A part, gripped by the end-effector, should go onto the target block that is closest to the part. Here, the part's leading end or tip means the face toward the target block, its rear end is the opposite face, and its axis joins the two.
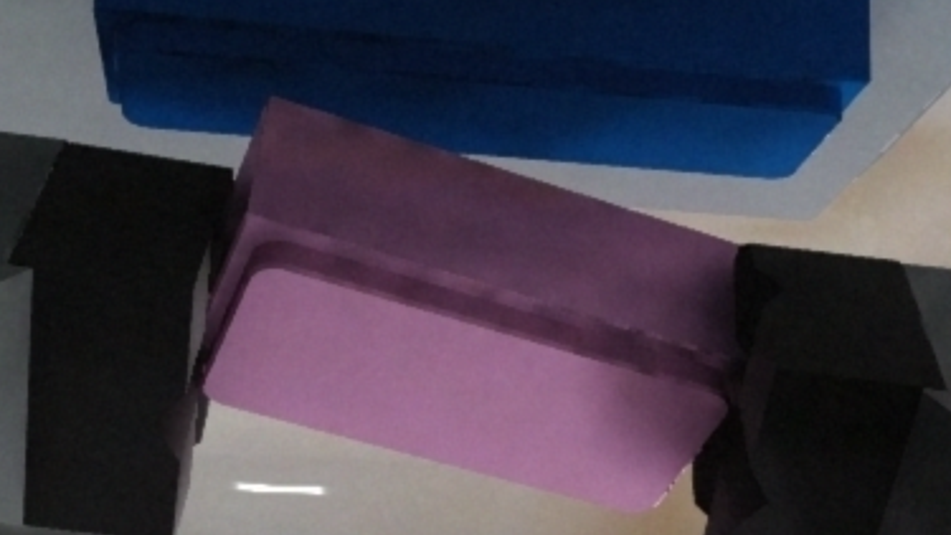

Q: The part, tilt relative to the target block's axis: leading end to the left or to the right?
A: Right
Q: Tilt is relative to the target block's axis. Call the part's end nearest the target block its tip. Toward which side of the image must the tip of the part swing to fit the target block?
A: Left
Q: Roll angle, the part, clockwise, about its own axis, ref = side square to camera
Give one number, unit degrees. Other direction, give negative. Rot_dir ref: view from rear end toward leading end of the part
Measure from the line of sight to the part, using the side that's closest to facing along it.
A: 17
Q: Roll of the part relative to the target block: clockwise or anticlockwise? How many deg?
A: Clockwise, 12 degrees
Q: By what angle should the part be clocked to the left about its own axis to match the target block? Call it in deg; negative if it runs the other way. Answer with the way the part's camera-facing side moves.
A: 12
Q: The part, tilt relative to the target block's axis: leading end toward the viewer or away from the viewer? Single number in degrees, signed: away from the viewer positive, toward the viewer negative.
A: 26
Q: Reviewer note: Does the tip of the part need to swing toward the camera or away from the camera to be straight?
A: The tip needs to swing 26° toward the camera.
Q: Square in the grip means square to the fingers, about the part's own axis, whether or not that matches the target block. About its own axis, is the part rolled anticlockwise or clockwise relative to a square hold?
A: Clockwise
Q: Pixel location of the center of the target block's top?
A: (480, 121)
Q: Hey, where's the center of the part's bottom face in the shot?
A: (479, 256)
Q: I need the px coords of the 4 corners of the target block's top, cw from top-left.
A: (108, 48), (853, 113), (792, 182), (121, 128)
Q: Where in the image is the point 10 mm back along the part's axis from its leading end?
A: (468, 379)
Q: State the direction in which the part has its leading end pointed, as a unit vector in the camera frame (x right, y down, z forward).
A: [0.01, -0.75, 0.67]
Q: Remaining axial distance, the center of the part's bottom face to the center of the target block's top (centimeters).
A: 0.9 cm
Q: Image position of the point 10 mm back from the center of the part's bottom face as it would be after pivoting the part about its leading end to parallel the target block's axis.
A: (473, 411)
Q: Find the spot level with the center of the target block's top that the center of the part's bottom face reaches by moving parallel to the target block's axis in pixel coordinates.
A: (484, 119)
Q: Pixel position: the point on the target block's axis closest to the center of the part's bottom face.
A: (475, 258)
